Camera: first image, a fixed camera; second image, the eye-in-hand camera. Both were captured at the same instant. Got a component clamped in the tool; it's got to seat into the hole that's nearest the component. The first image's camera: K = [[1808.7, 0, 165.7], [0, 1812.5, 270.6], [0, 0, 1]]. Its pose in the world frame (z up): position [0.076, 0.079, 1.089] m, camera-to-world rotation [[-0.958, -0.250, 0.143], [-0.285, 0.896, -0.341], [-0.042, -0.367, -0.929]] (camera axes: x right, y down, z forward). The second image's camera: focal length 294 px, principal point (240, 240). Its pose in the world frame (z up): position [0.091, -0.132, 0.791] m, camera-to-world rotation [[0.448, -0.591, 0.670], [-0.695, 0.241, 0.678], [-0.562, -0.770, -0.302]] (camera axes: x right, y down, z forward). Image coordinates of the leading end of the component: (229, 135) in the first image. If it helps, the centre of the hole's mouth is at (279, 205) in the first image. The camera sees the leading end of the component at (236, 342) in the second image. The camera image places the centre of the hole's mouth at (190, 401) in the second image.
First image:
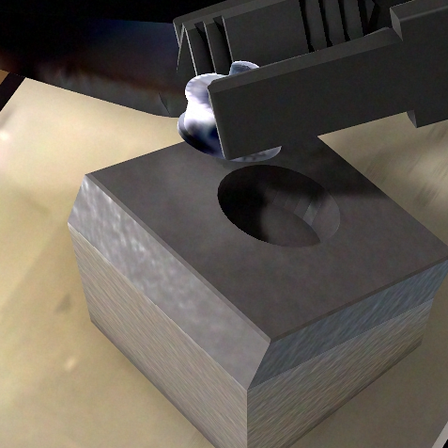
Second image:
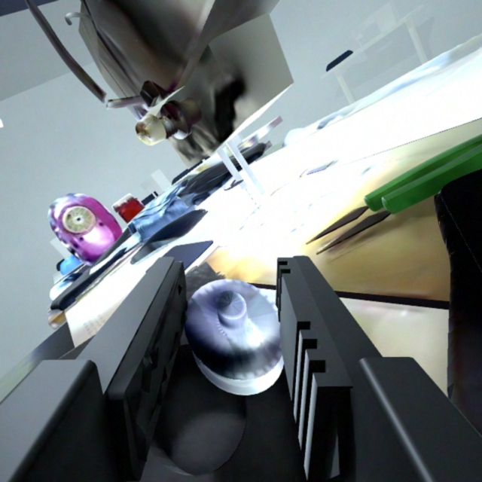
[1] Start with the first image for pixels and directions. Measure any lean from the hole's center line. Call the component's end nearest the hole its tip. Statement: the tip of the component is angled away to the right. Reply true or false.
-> true
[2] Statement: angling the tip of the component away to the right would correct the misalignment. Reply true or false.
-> false
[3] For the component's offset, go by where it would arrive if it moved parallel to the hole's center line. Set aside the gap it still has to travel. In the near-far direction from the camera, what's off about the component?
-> It's too far from the camera.
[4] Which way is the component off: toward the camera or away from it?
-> Away from the camera, 6.5 mm.
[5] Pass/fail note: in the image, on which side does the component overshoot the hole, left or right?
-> Left
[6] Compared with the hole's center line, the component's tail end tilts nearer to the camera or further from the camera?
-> further
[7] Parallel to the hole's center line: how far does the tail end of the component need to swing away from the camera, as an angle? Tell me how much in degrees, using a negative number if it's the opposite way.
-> -7
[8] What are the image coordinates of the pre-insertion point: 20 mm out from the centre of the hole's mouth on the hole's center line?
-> (314, 128)
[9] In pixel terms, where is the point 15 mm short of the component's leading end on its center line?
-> (249, 71)
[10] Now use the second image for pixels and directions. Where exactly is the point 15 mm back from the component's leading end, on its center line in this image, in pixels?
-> (235, 312)
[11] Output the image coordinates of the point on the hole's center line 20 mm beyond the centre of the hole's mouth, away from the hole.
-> (158, 376)
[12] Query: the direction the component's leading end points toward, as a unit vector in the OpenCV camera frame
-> [0.02, 0.67, 0.74]
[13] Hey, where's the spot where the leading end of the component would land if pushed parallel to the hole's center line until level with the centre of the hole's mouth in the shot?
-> (241, 351)
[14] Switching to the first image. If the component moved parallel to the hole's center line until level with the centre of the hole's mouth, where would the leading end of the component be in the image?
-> (219, 159)
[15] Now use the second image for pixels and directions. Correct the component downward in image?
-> Yes
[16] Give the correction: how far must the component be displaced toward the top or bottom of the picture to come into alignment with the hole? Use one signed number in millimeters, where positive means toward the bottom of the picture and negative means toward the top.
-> +11.0 mm
